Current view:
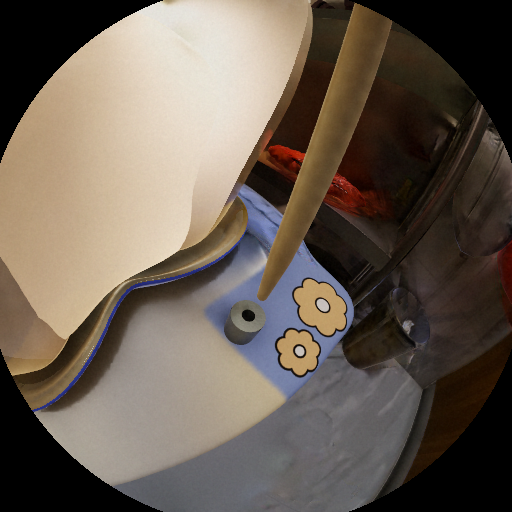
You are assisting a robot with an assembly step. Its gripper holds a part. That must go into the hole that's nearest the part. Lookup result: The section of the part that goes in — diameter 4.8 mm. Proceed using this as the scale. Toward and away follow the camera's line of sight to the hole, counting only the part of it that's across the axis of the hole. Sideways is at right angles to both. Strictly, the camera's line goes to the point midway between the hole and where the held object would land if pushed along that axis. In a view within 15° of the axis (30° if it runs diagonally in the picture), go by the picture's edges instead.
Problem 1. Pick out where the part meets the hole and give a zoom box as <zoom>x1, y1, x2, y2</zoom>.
<zoom>200, 210, 310, 320</zoom>
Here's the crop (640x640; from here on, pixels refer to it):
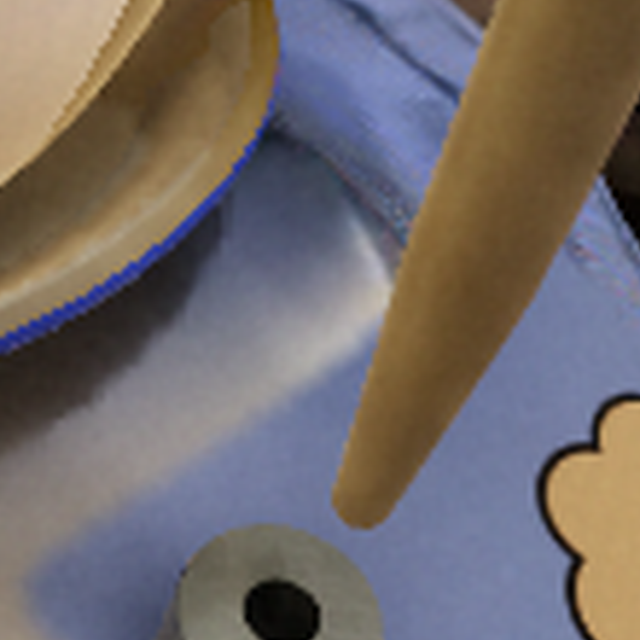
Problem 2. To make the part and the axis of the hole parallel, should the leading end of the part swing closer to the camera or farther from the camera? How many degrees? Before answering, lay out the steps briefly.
If it were straight, the part would be seen about 38° from end-on
It's seen about 31° from end-on
Its back end leans 38 - 31 = 7° closer to the camera, so its leading end points farther from the camera
=> closer, 7°
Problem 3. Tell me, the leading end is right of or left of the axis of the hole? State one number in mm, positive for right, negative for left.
+0.7
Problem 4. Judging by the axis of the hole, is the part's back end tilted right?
no
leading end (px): [358, 507]
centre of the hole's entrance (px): [282, 613]
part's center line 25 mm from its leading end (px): [493, 216]
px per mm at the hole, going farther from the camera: 12.3
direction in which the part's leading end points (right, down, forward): [-0.20, 0.64, 0.74]
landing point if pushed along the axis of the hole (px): [290, 619]
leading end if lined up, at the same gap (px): [348, 501]
